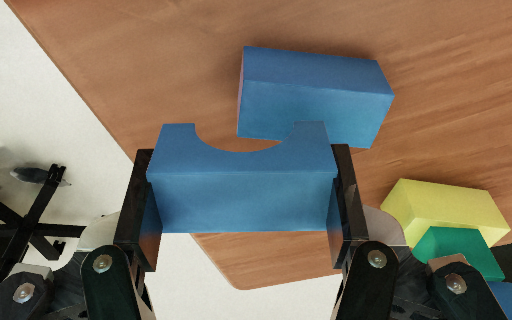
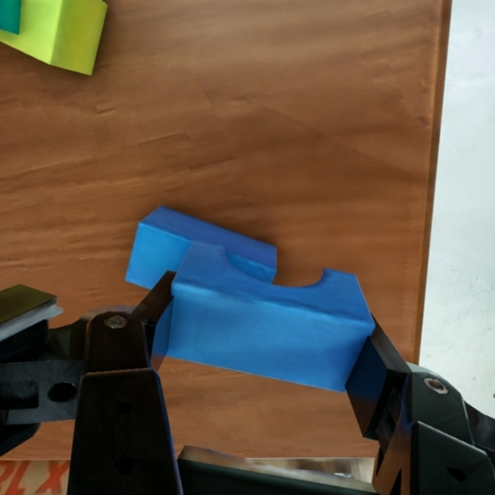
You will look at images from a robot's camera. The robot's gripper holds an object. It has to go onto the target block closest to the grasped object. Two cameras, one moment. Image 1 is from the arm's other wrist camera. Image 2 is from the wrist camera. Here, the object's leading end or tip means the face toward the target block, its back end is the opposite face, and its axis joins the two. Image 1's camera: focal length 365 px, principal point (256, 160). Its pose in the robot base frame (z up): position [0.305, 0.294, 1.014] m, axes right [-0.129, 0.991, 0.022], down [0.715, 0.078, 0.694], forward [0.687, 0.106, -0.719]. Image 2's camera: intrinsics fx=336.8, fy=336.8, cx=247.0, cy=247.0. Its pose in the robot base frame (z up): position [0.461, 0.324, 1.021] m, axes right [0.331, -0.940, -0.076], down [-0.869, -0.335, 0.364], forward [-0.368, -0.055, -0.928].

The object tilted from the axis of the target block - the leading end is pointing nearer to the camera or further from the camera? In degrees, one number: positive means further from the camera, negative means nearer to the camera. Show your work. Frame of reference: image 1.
If it were straight, the object would be seen about 43° from end-on
It's seen about 38° from end-on
Its back end leans 43 - 38 = 5° nearer to the camera, so its leading end points further from the camera
=> 5
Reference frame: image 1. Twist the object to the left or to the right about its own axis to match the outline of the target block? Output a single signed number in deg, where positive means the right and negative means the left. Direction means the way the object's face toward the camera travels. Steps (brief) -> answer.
Across its leading end, its midline runs from (168, 153) to (320, 150)
Matched to the target block, that would run from (167, 144) to (318, 158)
So it's rolled about 8° to the left
=> 8
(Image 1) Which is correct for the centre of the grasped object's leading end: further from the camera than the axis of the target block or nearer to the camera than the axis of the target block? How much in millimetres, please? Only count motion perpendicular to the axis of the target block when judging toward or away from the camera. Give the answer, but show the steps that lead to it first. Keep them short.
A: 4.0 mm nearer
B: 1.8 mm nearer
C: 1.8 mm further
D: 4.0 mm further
Image 1: leading end at (244, 151), target block at (312, 117)
Image 2: leading end at (266, 289), target block at (198, 276)
Let g be the gap along the axis, d the offset away from image 1's camera, and s the offset to the right in image 1
s ≈ -28.7 mm
In image 1 it looks 7.1 mm out along the axis: 0.62 g + 0.77 d + 0.12 s = 7.1
In image 2 it looks -6.3 mm out along the axis: 0.49 g - 0.82 d + 0.31 s = -6.3
Solving: g = 12.0 mm, d = 4.0 mm
=> D
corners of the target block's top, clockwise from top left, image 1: (242, 79), (396, 94), (370, 149), (235, 138)
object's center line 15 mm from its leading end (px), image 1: (244, 176)
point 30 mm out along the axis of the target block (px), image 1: (323, 170)
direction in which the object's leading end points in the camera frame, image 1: [-0.01, -0.63, 0.78]
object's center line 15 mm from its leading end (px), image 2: (265, 313)
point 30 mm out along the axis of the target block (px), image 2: (180, 315)
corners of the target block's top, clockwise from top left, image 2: (137, 221), (278, 270), (254, 326), (123, 281)
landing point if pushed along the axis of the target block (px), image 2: (267, 275)
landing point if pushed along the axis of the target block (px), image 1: (244, 132)
